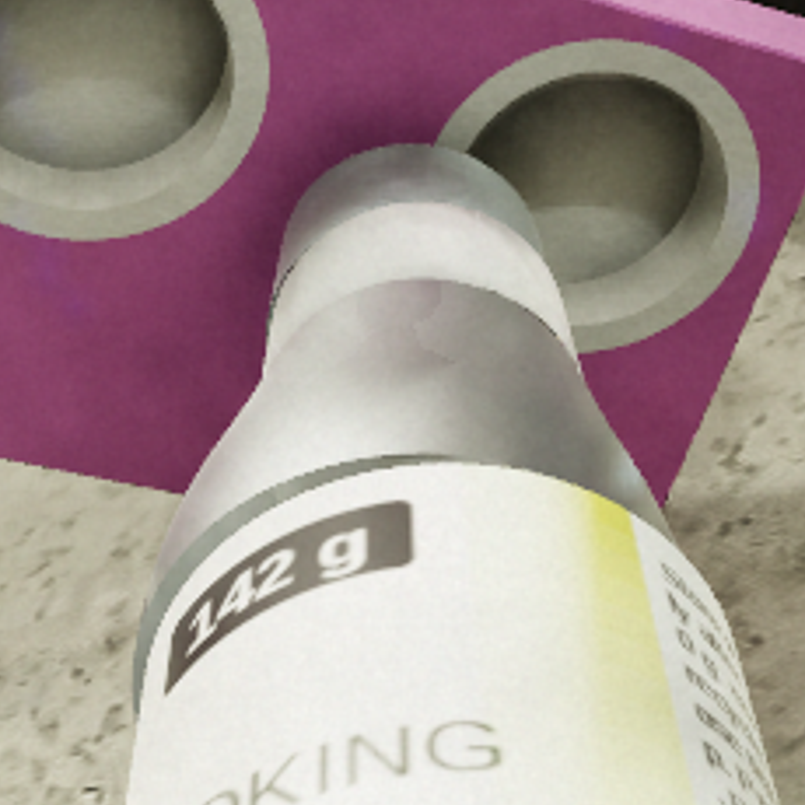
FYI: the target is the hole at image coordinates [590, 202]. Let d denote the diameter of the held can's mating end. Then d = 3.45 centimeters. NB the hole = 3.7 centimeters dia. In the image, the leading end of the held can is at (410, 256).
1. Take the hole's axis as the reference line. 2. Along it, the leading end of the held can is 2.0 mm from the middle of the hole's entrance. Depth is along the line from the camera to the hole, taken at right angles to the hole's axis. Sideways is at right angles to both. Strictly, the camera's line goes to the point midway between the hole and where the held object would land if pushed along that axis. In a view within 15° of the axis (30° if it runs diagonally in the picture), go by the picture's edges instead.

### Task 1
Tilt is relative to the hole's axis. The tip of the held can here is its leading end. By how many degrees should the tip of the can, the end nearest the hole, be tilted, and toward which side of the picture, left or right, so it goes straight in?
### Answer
6° to the left

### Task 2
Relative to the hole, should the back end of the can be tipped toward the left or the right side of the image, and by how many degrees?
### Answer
Toward the right side, 6 degrees

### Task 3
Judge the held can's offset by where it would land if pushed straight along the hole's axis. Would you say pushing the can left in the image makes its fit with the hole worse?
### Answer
Yes
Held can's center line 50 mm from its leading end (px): (423, 466)
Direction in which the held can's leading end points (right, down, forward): [-0.02, -0.48, 0.88]
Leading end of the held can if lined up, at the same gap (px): (593, 209)
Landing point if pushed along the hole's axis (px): (408, 250)
